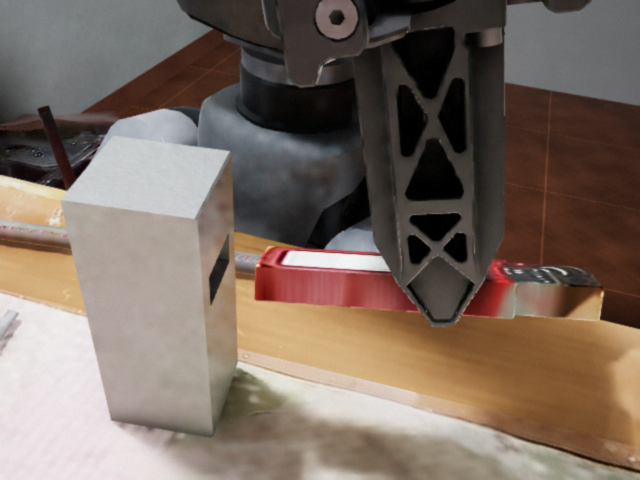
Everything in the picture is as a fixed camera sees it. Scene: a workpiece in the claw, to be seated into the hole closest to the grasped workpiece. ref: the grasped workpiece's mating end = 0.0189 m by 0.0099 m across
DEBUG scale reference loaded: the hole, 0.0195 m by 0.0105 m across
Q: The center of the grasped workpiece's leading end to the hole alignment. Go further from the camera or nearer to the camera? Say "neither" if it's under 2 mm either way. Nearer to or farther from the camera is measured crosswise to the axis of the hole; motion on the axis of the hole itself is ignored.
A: neither

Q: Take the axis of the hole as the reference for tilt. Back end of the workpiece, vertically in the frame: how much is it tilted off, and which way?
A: 5°, up

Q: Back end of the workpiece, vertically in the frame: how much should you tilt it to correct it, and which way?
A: 5°, down

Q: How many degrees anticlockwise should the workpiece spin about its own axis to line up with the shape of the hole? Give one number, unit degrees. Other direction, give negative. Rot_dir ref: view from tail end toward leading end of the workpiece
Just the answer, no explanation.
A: +23

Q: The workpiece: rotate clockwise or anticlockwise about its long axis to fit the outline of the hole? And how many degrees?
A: 23 degrees anticlockwise

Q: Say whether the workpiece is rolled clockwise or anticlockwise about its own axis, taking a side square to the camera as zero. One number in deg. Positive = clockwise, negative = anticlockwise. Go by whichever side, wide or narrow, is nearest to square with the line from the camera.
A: -19

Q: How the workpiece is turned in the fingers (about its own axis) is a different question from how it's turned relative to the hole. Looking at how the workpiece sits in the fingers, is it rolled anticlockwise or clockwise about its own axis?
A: Clockwise

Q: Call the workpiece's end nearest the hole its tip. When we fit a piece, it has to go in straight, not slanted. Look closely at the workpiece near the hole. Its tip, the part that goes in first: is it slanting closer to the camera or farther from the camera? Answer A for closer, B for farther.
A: B

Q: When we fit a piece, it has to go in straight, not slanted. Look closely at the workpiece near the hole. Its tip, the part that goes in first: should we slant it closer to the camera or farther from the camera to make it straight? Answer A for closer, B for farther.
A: A

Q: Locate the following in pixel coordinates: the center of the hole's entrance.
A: (219, 268)

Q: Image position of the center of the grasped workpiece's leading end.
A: (258, 272)

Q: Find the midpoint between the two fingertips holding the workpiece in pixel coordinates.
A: (442, 295)

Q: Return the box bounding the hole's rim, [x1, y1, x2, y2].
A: [208, 232, 229, 307]

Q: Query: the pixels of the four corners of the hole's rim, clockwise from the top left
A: (228, 232), (229, 260), (210, 307), (208, 277)

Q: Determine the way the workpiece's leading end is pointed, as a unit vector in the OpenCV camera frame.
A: [-0.99, -0.06, 0.14]

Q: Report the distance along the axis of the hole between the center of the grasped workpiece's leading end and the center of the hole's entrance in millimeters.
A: 11 mm

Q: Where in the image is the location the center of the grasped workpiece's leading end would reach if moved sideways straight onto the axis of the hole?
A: (258, 274)

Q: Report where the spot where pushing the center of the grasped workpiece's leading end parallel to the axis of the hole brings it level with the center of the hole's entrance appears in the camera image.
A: (220, 266)

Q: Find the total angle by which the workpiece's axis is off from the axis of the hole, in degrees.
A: 6
